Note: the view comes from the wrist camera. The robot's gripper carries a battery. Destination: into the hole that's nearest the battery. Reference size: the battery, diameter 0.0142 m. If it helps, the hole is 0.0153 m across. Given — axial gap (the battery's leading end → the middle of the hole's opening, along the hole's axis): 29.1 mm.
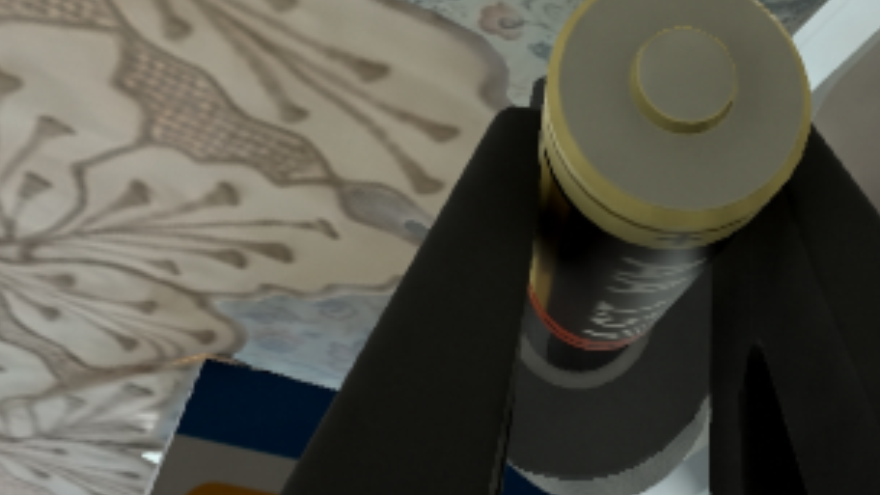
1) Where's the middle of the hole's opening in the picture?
[581, 304]
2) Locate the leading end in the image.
[598, 269]
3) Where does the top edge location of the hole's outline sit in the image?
[583, 241]
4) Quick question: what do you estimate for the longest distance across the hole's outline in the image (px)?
132 px
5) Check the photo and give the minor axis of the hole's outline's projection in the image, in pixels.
120 px
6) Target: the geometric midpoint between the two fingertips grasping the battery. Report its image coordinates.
[635, 156]
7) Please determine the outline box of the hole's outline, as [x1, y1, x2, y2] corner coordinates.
[520, 241, 641, 372]
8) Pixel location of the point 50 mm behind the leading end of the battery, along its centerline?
[687, 73]
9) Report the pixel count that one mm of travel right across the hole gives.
7.9
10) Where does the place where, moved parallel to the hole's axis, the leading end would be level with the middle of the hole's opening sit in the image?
[612, 336]
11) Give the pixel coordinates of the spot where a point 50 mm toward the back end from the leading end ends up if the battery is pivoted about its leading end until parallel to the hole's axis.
[543, 7]
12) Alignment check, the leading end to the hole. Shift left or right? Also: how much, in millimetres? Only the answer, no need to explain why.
left, 4.0 mm
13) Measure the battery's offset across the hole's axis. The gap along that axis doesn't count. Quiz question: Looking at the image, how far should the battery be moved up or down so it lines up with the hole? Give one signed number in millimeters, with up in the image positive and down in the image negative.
+3.7 mm
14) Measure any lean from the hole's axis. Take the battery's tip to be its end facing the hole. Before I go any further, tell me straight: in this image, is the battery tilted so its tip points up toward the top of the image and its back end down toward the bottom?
Yes
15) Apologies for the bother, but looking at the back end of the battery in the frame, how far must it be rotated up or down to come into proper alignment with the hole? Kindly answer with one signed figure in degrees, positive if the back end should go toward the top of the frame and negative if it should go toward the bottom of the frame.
+4.1°
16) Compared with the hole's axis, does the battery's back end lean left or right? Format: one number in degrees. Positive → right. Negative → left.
+8.7
